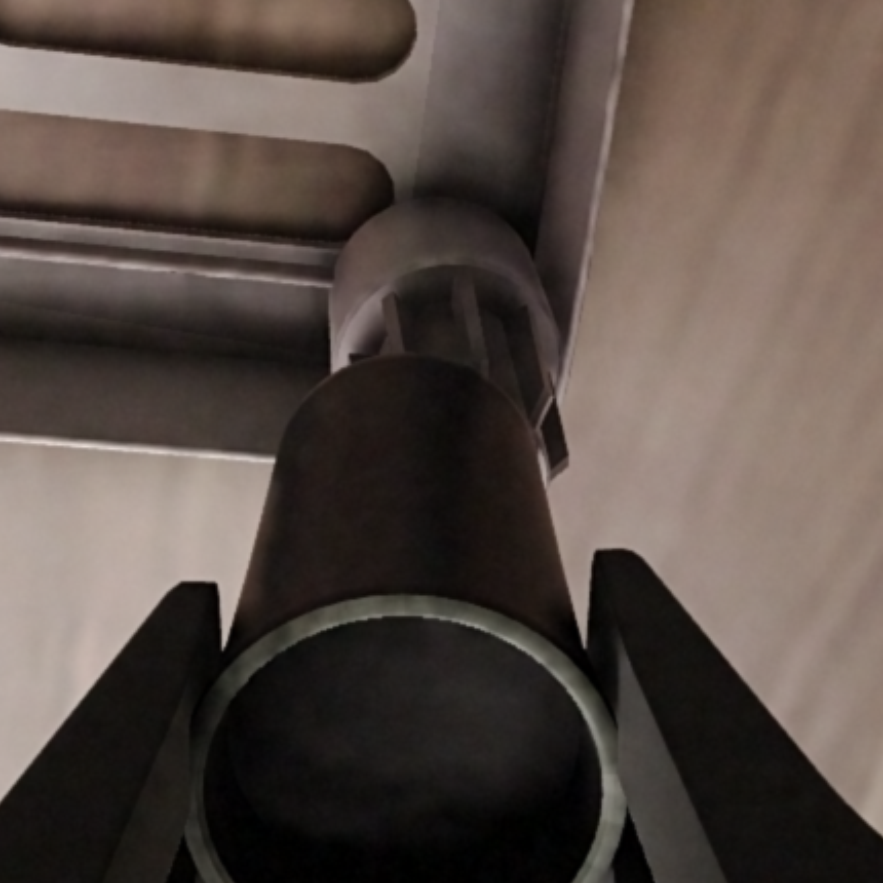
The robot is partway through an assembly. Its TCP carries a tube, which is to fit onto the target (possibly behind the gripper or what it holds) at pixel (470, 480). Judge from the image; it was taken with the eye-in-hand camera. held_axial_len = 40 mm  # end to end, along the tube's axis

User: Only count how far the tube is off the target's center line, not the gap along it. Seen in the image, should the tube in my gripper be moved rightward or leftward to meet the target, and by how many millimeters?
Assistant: Rightward, 5.2 mm

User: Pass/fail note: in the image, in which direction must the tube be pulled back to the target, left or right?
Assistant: Right

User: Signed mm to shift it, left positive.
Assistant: -5.2 mm

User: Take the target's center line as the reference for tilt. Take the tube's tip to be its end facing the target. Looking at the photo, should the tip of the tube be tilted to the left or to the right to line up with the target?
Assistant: To the left.

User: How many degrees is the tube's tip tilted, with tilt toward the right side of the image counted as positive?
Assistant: 4°

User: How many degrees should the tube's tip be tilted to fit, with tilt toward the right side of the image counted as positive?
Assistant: -4°

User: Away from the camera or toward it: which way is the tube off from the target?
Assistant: toward

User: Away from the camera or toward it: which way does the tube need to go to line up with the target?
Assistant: away
